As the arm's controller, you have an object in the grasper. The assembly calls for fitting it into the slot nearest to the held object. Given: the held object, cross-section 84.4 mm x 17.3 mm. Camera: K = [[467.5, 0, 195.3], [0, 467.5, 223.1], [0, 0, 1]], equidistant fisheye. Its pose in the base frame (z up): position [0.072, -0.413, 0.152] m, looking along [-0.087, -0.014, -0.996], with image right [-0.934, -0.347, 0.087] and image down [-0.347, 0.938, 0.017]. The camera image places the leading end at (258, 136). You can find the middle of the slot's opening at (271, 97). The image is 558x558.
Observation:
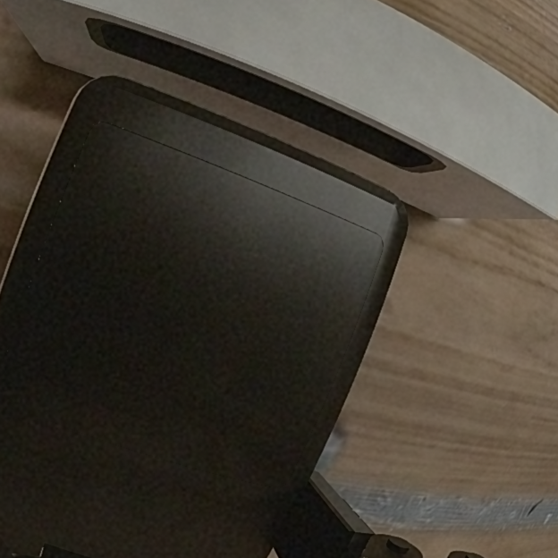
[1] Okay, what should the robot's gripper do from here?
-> Swing the object's rear end 3° away from the camera, pivoting on its leading end. Then push it straight in.
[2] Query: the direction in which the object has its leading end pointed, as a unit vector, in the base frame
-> [-0.02, -1.00, -0.05]
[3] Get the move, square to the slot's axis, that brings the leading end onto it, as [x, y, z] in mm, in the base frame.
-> [0.3, 0.0, 0.2]
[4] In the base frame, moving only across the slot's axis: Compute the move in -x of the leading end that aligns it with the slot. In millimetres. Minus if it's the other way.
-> 0
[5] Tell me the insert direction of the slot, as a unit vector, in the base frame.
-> [0.00, -1.00, 0.00]
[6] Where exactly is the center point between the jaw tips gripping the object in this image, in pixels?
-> (130, 449)
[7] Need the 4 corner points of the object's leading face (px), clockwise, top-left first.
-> (105, 65), (408, 194), (379, 199), (109, 86)
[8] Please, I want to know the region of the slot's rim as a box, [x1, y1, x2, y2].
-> [97, 19, 441, 169]
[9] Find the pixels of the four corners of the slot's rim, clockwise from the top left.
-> (97, 19), (441, 162), (403, 169), (106, 48)
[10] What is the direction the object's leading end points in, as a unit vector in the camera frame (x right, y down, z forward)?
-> [0.36, -0.93, 0.07]
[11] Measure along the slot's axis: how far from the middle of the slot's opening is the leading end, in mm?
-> 10 mm
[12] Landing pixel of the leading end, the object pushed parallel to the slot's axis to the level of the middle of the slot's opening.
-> (272, 98)
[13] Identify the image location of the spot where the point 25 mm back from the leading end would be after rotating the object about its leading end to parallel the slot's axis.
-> (222, 236)
